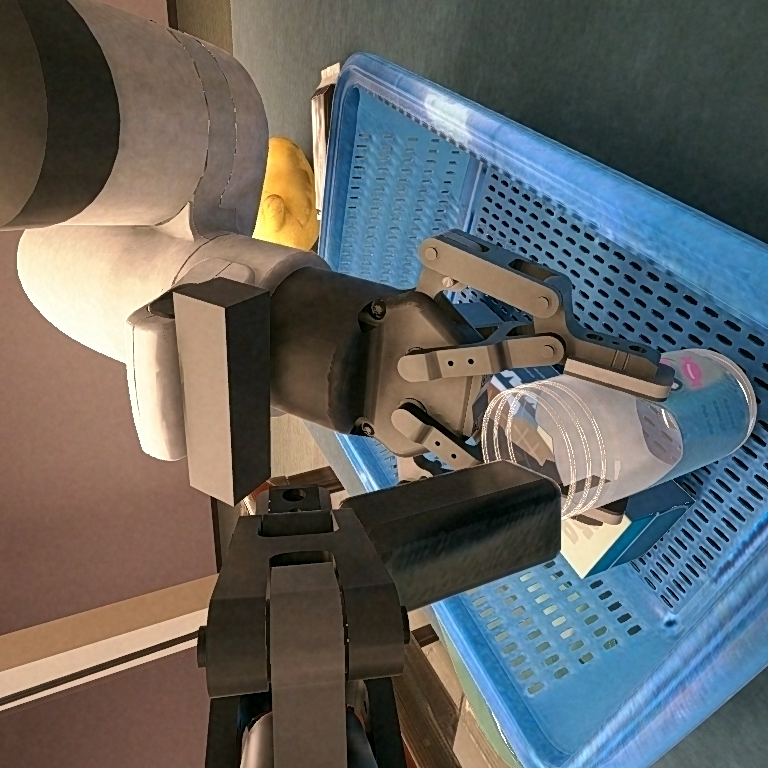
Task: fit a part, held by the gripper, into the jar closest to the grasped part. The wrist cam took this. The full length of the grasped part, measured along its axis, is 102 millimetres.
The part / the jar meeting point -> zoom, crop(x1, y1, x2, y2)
crop(358, 320, 768, 730)
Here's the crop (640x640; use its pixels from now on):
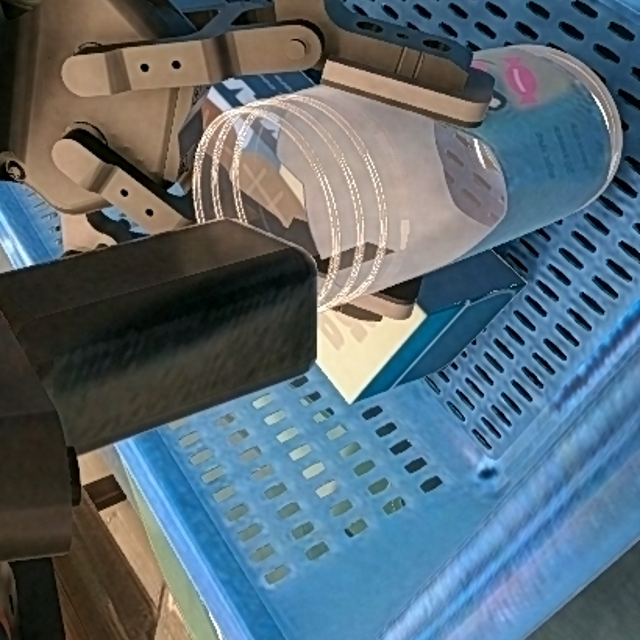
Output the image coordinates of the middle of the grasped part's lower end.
(275, 288)
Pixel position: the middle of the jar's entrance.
(256, 213)
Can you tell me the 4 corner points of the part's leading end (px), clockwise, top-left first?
(233, 216), (322, 254), (322, 367), (235, 317)
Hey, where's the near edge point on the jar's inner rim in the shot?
(321, 190)
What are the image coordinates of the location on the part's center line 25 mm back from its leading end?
(188, 314)
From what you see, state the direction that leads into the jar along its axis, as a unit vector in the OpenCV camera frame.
[0.89, -0.15, 0.42]
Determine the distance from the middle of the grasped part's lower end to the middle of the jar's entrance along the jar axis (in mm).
2.3
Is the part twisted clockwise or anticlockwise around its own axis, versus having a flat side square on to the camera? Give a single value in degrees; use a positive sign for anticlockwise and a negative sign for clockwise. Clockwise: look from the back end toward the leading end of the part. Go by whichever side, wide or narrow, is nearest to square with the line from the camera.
-30
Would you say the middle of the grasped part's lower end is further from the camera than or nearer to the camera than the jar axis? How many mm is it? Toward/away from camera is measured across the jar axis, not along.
0.9 mm nearer
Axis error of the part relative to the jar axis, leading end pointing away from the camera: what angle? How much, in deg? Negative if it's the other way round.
0
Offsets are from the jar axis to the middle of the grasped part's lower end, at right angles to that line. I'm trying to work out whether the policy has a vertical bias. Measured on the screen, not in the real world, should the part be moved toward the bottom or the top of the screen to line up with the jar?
Top
